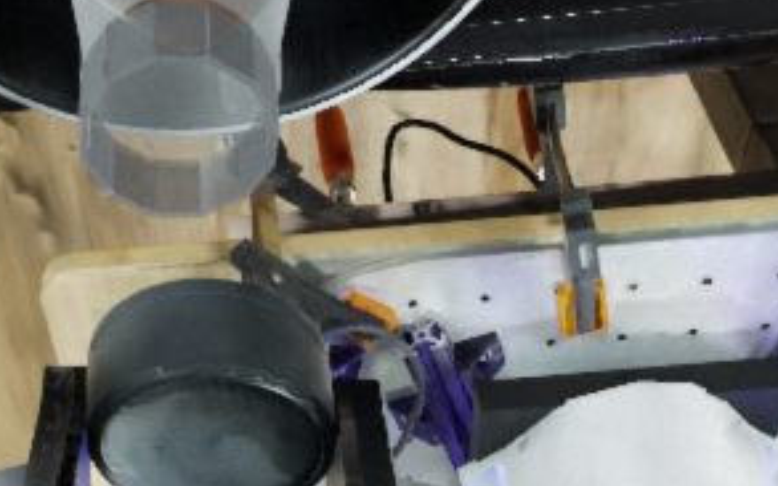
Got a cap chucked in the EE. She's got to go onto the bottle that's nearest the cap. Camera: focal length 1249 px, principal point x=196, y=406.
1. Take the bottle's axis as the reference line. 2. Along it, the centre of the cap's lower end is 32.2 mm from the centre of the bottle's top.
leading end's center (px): x=208, y=360
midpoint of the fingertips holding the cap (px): x=210, y=419
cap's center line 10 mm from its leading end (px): x=209, y=407
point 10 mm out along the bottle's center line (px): x=178, y=179
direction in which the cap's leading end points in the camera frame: [-0.01, -0.76, 0.64]
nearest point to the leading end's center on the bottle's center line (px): x=179, y=271
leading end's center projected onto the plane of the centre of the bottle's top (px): x=205, y=231
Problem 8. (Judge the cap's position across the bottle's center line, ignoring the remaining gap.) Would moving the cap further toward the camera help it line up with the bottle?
Yes
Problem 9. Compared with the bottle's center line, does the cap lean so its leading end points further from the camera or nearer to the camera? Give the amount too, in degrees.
1° nearer
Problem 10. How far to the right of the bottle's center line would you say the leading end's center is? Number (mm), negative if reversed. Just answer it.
+4
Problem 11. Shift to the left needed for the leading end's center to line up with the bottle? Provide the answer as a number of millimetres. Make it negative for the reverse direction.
+4
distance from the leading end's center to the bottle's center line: 21 mm
